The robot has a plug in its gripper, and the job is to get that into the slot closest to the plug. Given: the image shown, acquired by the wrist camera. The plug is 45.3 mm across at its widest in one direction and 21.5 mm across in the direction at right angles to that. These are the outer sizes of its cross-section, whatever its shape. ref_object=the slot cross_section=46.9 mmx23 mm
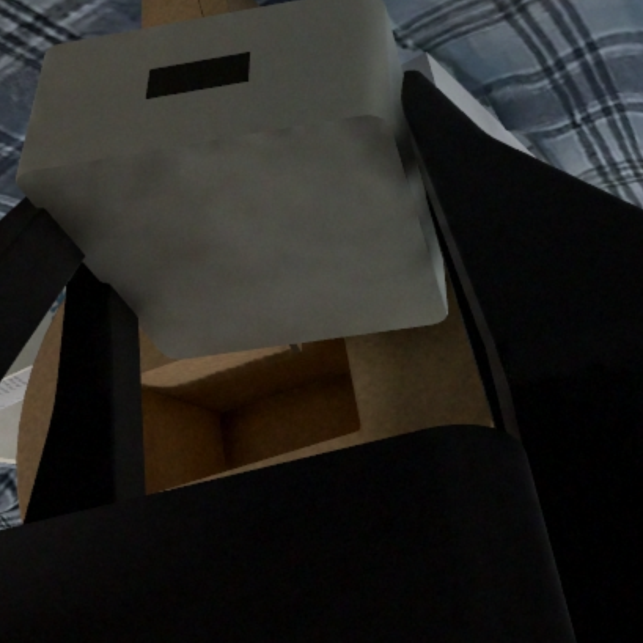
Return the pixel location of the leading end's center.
[332, 333]
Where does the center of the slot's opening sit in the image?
[233, 404]
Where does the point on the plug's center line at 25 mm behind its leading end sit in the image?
[292, 257]
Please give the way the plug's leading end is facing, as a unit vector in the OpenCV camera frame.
[0.18, 0.56, 0.81]
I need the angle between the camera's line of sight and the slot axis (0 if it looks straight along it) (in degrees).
32.2
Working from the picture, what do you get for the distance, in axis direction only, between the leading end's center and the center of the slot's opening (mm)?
3
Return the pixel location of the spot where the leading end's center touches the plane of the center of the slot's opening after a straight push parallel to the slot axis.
[338, 336]
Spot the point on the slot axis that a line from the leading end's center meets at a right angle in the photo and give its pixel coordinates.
[225, 401]
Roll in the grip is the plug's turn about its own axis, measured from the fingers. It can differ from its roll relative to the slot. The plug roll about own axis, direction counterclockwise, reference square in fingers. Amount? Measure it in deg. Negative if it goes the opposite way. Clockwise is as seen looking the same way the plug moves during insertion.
-6.6
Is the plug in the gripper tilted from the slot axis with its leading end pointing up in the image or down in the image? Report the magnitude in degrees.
15.9° down
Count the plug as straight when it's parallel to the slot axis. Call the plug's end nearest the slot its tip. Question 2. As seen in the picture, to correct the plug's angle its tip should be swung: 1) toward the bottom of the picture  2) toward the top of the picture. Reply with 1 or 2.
2
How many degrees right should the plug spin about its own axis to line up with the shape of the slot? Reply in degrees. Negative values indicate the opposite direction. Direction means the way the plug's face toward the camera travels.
5.7
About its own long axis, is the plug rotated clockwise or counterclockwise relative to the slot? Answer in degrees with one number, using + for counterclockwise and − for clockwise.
-5.7
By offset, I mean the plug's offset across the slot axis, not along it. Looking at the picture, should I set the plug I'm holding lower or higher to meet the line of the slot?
lower
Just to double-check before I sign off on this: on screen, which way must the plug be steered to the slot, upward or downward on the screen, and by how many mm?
Downward, 19 mm
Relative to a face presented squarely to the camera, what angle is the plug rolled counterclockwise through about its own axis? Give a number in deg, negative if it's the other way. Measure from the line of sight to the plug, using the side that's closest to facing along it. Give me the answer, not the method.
-23.1
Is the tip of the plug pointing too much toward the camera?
No
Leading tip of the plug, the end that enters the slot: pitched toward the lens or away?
Away
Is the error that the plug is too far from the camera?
No
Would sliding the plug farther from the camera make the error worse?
No
